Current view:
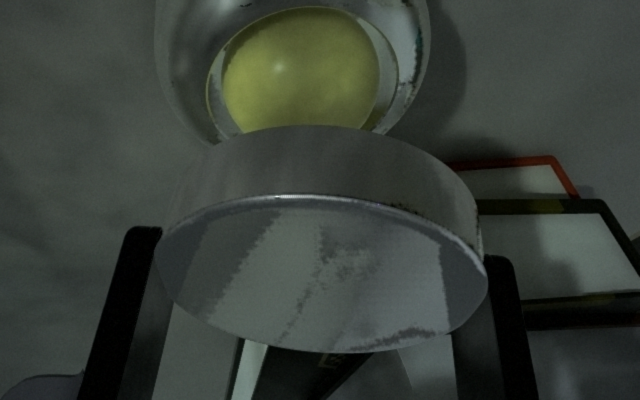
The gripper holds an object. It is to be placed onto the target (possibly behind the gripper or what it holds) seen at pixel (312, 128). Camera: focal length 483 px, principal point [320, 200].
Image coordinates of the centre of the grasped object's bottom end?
[323, 232]
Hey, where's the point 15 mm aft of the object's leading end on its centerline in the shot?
[317, 297]
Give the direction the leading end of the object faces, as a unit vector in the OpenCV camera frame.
[0.07, -0.80, 0.60]
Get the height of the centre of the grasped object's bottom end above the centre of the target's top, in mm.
29 mm
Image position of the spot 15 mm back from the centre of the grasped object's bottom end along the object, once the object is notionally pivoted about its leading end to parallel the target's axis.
[336, 296]
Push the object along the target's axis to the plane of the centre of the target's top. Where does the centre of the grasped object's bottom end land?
[302, 135]
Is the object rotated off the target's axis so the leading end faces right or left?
right
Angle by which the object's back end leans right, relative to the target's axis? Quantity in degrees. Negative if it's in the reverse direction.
-14
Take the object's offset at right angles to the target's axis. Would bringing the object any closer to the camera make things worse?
No
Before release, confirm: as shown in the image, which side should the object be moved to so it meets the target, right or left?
Right
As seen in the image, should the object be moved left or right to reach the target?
Right
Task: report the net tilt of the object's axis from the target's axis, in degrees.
14°
